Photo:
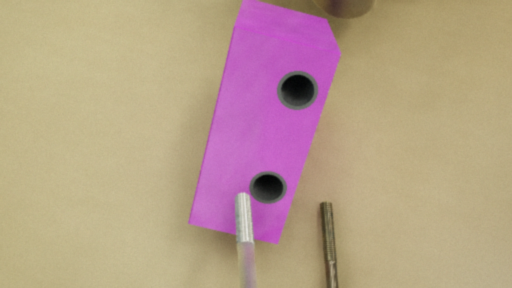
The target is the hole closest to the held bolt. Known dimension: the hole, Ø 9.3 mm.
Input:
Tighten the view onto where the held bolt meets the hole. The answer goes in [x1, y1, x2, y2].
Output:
[160, 148, 300, 288]
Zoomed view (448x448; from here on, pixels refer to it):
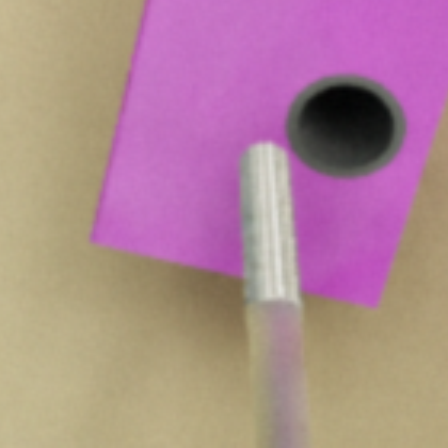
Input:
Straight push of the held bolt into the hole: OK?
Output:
Not yet. Swing the held bolt's tail end 6 degrees left, pivoting on its leading end. Shift the held bolt 7.5 mm right and 2.7 mm to the near side. Then slide it straight in.
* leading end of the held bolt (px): (264, 160)
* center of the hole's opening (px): (345, 127)
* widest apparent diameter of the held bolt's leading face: 51 px
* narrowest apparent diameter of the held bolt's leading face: 43 px
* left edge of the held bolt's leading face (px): (238, 160)
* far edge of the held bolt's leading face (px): (262, 182)
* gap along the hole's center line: 2.7 mm
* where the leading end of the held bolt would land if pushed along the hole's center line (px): (265, 145)
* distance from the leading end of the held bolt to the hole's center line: 8.0 mm
